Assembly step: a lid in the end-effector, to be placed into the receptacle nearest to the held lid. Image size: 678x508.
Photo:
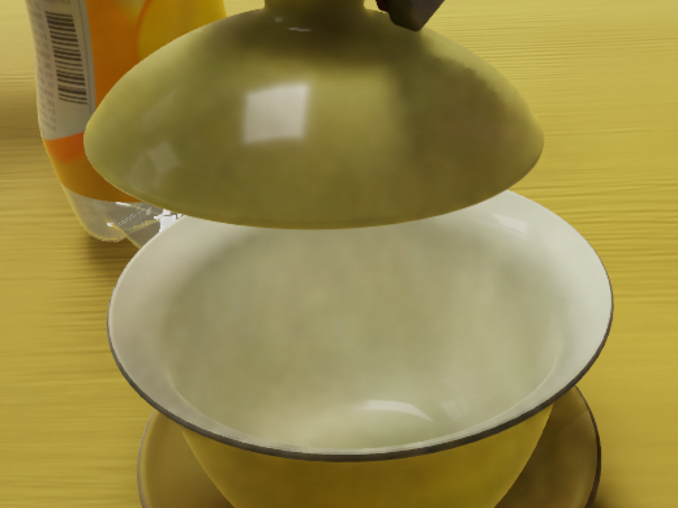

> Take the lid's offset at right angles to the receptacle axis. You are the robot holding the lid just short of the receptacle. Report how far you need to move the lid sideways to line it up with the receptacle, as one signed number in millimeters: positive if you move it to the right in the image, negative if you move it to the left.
+5 mm
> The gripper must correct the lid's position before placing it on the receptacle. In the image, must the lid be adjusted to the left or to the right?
To the right
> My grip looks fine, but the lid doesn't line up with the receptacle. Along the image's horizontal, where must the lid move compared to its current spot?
To the right of it.
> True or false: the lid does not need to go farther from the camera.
True
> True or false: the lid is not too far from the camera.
False
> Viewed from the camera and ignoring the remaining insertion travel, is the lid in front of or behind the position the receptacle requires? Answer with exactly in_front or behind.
behind
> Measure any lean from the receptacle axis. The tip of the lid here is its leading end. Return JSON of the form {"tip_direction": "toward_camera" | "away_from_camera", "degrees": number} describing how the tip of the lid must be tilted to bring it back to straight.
{"tip_direction": "away_from_camera", "degrees": 4}
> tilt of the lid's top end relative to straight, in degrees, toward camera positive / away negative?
-4°
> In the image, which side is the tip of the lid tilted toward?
Left
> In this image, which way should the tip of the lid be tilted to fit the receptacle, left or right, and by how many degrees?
Right, 4 degrees
